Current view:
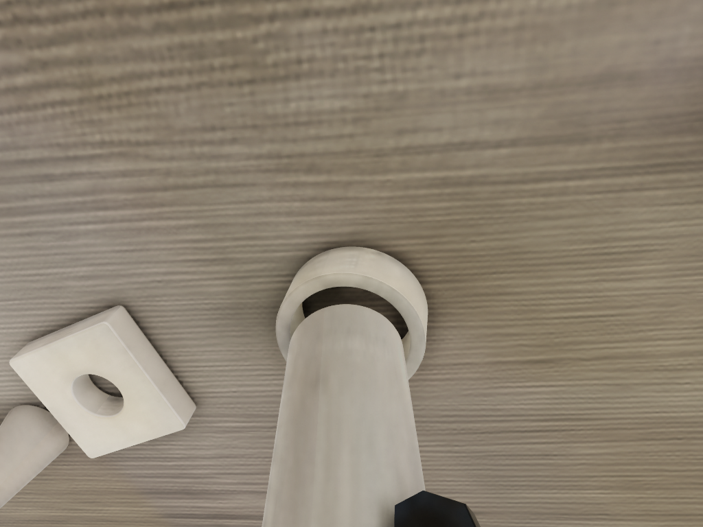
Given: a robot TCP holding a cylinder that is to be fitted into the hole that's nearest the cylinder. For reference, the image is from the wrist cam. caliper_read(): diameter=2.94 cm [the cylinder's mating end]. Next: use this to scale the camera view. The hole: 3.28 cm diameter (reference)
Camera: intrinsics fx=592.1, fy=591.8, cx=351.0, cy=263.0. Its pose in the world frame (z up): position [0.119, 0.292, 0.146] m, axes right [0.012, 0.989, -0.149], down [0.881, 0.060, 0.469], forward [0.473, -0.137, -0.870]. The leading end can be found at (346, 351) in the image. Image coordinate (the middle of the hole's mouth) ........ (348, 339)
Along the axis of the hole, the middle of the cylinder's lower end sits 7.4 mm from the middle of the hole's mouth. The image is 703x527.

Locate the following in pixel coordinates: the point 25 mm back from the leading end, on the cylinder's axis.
(346, 416)
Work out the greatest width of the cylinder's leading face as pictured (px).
114
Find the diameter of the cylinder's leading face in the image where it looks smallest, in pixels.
95
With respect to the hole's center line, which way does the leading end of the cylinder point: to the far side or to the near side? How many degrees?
4° to the far side
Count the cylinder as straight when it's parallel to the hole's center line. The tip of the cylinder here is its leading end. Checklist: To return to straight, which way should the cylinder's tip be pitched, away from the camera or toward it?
The tip should be pitched 4° toward the camera.
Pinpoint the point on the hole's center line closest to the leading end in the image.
(344, 356)
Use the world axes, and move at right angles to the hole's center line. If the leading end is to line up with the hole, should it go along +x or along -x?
+x
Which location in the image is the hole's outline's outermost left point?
(289, 324)
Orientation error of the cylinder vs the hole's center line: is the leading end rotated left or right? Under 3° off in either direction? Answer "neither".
left
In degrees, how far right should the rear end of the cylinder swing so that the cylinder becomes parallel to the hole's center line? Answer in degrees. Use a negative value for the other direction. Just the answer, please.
-9
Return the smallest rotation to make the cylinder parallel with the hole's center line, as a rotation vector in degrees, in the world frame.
[9, 2, 0]
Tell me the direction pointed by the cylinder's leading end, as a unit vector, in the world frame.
[0.04, -0.16, -0.99]
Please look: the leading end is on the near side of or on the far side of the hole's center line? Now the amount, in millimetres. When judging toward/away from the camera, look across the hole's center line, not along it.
1.6 mm to the near side
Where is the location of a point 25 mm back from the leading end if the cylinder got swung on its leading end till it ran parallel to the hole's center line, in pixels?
(328, 419)
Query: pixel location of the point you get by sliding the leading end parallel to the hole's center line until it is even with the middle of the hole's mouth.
(350, 335)
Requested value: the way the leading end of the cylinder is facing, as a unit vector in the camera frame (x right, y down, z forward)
[-0.01, -0.44, 0.90]
